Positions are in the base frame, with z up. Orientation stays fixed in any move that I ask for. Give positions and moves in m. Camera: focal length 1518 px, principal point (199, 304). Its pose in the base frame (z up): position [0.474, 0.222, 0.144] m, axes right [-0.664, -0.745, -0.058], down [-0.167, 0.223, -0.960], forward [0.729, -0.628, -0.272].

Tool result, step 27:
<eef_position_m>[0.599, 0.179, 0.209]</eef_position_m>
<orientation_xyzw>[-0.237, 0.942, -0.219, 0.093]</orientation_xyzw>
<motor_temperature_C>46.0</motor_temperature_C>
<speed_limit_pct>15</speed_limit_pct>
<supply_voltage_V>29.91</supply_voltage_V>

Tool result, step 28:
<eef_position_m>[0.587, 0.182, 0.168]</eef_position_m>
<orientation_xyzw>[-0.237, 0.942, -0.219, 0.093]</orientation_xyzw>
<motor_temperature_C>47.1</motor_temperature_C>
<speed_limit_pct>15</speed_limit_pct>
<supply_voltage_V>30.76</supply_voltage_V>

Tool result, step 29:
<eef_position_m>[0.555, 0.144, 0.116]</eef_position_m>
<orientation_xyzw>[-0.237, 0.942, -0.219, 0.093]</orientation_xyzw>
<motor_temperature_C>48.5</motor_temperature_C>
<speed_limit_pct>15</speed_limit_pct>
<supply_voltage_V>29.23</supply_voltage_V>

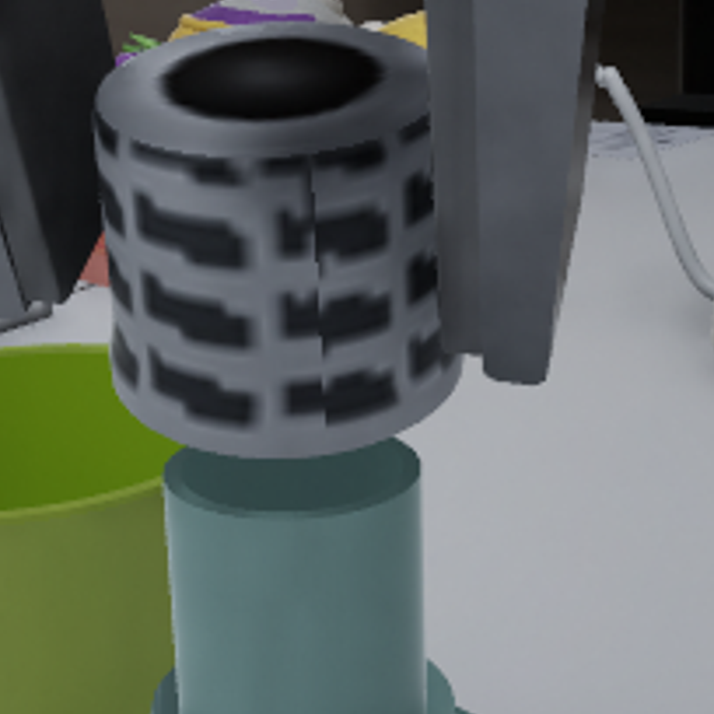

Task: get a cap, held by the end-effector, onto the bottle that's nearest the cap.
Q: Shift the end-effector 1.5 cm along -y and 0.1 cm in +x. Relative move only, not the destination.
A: [0.001, -0.015, 0.000]

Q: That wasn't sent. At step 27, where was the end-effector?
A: [0.599, 0.179, 0.209]

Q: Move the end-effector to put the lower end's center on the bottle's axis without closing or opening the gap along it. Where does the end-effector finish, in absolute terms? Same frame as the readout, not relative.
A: [0.553, 0.146, 0.116]
